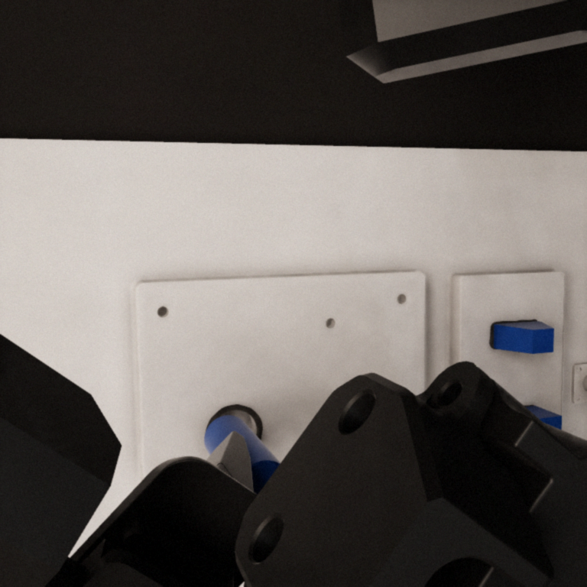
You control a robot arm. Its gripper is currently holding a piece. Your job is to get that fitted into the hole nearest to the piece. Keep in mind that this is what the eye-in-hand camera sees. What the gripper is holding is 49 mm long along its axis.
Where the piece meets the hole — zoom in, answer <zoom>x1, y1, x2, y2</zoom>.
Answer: <zoom>160, 380, 310, 530</zoom>
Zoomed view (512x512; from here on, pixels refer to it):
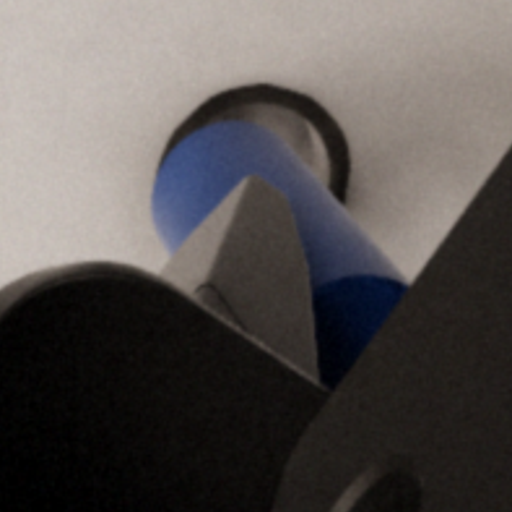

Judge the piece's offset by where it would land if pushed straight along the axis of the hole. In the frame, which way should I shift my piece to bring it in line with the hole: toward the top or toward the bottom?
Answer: bottom

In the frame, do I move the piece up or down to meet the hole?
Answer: down

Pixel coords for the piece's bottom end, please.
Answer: (228, 197)

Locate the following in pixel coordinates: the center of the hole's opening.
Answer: (253, 182)

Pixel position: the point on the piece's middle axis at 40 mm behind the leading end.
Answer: (328, 334)

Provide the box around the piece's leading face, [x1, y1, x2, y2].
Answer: [150, 119, 304, 274]

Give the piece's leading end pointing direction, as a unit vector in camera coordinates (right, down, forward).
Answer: [-0.31, -0.09, 0.95]

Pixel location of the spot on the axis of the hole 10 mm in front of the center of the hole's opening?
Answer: (275, 211)

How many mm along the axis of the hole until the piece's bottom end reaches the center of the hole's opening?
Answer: 6.7 mm

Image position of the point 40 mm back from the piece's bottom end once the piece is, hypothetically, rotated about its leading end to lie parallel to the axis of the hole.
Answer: (329, 335)

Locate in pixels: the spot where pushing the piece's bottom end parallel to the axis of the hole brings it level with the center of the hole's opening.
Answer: (214, 178)
